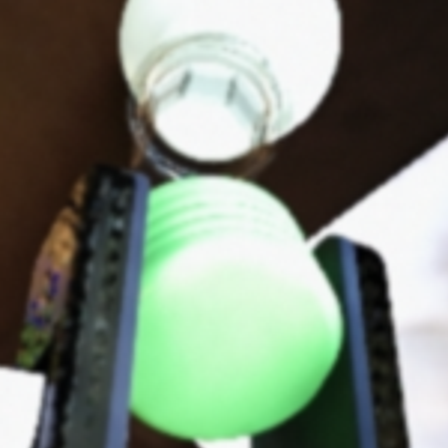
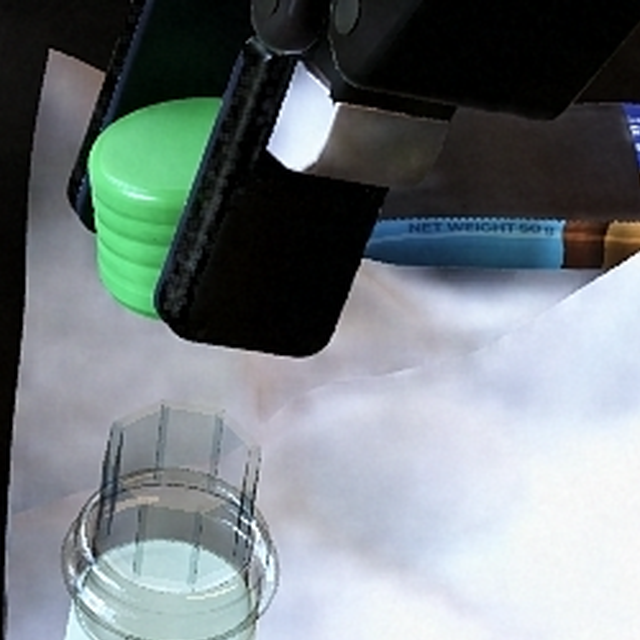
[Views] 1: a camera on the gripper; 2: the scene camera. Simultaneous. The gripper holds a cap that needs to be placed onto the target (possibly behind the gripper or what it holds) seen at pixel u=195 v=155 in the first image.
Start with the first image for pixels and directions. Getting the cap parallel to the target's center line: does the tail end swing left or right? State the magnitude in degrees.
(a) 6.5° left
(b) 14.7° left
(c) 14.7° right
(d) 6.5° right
b

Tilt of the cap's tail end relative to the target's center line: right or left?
right

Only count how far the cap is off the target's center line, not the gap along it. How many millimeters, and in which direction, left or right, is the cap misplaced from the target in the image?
4 mm, right

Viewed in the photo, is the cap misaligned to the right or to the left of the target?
Right

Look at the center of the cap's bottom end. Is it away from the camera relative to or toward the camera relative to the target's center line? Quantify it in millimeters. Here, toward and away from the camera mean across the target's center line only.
away, 3 mm

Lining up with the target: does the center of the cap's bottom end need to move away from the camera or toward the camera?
toward
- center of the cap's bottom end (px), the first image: (199, 267)
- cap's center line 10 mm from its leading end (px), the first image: (213, 312)
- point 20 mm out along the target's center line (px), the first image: (178, 212)
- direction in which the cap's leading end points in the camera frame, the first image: [-0.09, -0.45, 0.89]
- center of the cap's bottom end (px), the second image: (205, 270)
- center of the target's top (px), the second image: (183, 455)
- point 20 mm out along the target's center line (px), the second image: (196, 340)
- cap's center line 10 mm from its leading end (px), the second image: (198, 199)
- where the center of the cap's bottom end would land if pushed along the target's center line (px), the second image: (187, 426)
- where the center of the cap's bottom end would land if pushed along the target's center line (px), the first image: (217, 181)
